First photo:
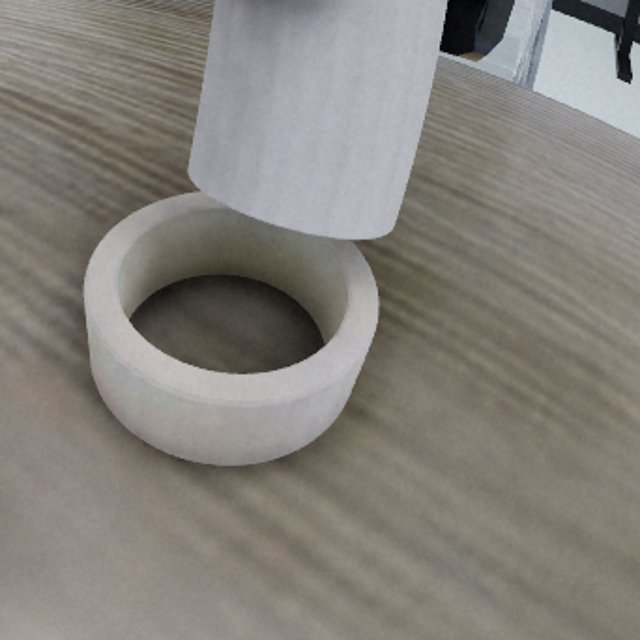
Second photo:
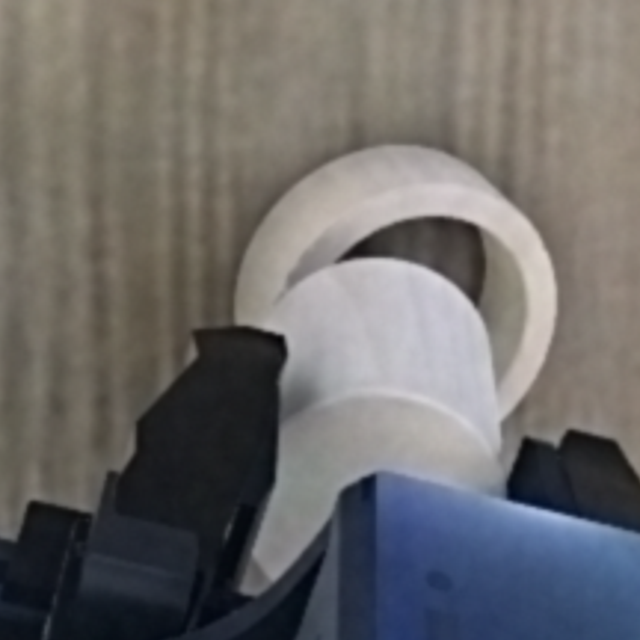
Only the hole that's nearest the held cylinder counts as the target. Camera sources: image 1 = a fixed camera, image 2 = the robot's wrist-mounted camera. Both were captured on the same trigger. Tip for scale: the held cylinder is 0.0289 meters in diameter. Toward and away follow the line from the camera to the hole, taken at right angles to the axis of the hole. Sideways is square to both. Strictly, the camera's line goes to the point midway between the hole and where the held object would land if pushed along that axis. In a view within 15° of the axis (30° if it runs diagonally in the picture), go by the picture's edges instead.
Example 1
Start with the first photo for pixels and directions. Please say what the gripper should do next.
Tilt the held cylinder's back end 6° to the left and 18° toward the viewer, pivoting on its leading end. Move the held cylinder 6.2 mm to the left and 7.3 mm toward the viewer. Then push it straight in.
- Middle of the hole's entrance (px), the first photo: [234, 276]
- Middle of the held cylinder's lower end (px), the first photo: [292, 193]
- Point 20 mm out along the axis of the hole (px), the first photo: [247, 148]
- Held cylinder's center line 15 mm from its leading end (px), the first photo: [316, 82]
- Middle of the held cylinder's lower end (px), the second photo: [373, 362]
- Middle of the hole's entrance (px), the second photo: [416, 331]
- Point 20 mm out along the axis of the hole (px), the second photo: [474, 404]
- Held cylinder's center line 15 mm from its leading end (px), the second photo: [373, 430]
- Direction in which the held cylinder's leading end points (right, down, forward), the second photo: [-0.09, -0.29, 0.95]
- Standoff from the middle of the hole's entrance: 9.6 mm
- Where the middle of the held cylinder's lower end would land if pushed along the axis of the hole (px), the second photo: [349, 327]
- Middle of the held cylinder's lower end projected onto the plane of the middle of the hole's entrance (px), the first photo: [283, 248]
